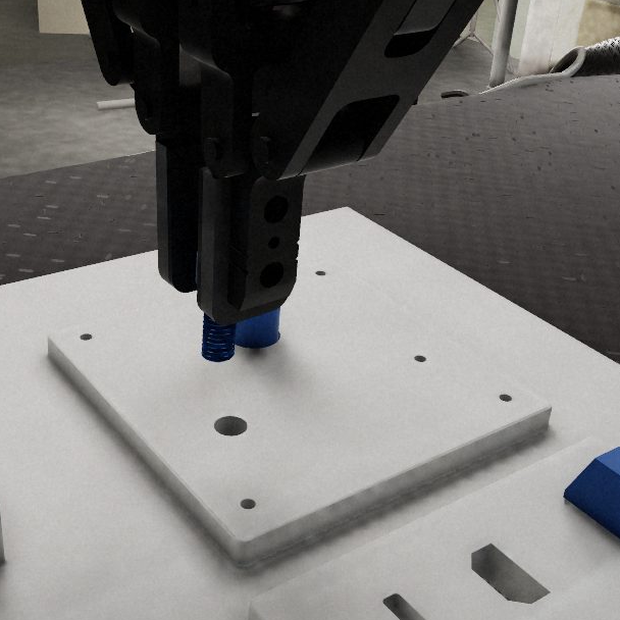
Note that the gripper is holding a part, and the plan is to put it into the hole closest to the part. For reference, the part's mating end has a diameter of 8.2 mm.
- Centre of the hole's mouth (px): [230, 425]
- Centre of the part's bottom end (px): [217, 354]
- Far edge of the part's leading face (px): [218, 346]
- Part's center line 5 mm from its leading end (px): [218, 337]
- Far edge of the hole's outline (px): [230, 415]
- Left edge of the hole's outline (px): [214, 425]
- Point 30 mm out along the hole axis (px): [235, 330]
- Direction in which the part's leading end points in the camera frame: [-0.10, 0.88, 0.47]
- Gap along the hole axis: 27.2 mm
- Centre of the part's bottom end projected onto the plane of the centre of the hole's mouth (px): [214, 442]
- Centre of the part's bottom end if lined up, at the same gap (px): [234, 339]
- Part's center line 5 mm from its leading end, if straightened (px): [218, 337]

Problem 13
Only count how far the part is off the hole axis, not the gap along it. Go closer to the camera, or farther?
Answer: Farther.

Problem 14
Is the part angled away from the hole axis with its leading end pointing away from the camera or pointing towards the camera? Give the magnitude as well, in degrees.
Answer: 0 degrees
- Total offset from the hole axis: 8.7 mm
